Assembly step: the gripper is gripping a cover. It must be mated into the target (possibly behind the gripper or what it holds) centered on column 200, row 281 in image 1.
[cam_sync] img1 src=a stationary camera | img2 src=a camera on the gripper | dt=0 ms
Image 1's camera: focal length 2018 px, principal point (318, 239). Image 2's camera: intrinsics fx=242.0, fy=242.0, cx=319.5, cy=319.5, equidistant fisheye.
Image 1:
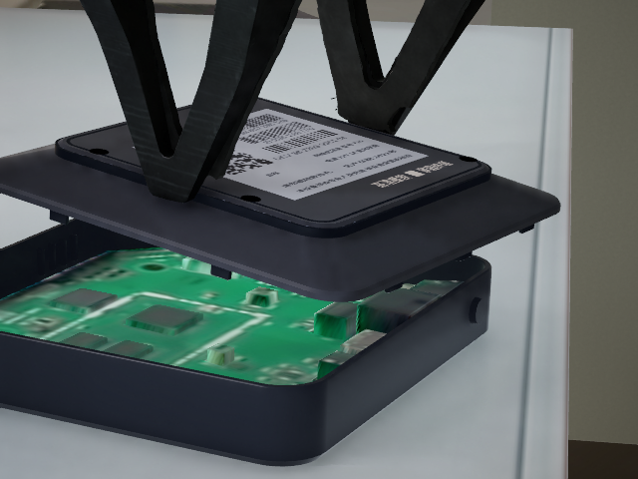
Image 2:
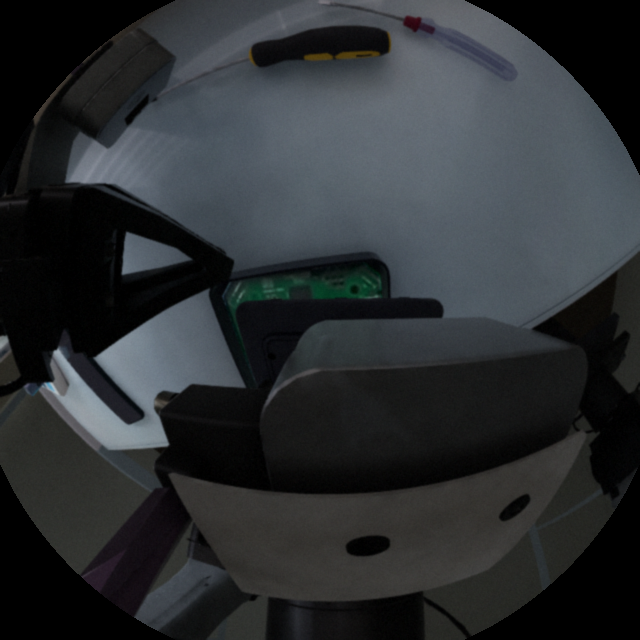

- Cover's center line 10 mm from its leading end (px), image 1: (277, 162)
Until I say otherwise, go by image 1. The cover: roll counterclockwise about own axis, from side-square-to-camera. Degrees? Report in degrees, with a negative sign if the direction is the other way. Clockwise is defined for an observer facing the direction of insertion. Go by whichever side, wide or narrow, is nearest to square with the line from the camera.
-33
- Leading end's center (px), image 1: (273, 202)
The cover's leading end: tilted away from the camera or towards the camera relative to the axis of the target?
Away
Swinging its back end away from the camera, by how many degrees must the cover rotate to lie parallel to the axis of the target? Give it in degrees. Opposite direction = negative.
3
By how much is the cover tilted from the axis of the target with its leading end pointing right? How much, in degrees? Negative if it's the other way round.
-5
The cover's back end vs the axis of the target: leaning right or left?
Right
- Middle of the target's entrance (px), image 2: (306, 349)
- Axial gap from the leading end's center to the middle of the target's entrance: 15.7 mm
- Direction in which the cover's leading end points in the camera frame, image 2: [0.03, -0.58, 0.82]
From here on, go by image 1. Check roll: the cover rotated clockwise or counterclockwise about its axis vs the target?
Clockwise
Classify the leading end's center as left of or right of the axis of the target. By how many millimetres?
Right, 17.0 mm
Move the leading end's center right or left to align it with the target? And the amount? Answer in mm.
Left, 17.0 mm
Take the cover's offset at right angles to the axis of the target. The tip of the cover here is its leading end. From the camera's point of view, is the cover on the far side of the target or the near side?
The far side
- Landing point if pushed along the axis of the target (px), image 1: (271, 265)
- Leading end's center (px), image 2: (339, 372)
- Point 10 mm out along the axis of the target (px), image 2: (305, 359)
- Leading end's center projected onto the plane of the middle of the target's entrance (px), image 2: (339, 356)
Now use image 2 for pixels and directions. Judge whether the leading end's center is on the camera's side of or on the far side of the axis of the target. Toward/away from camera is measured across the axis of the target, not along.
Far side
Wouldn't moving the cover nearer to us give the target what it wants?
Yes
